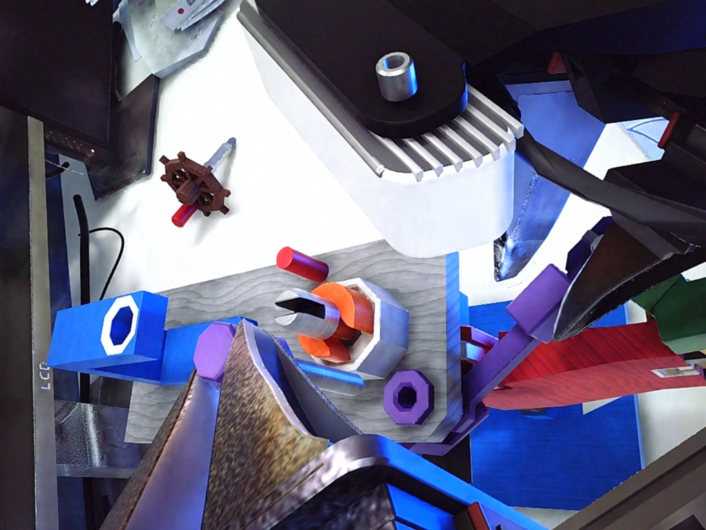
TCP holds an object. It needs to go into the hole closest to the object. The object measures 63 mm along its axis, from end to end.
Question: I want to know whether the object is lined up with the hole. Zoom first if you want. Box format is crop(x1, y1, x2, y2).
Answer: crop(250, 300, 440, 490)
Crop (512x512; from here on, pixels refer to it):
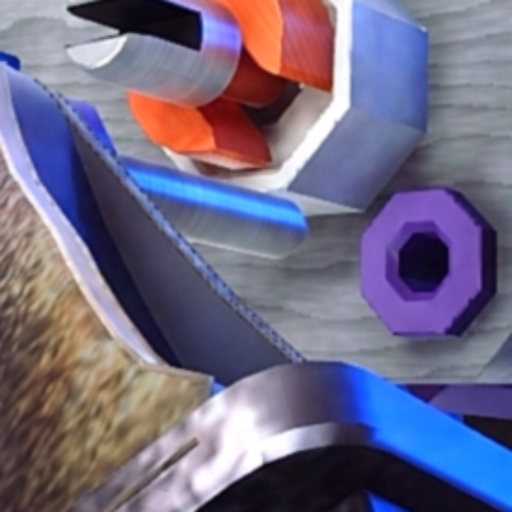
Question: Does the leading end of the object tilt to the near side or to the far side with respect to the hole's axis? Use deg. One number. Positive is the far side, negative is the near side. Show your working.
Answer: Leading end at (294, 232)
20 mm back along its center line: (192, 207)
If it were straight, that would be at (183, 206)
The difference has a component of 9.3 px to the near side
At about 6.94 px/mm, that's 9.3 / 6.94 = 1.3 mm
Its tail end leans asin(1.3 / 20) = 4° that way, so its leading end points to the far side
=> 4
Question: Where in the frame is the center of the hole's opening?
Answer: (418, 260)
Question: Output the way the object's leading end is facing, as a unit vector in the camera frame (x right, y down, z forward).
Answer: [0.56, 0.29, 0.78]
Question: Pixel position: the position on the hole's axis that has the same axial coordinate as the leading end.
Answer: (309, 235)
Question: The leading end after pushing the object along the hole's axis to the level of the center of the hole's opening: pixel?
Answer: (403, 257)
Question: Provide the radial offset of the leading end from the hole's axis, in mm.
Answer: 2.3 mm
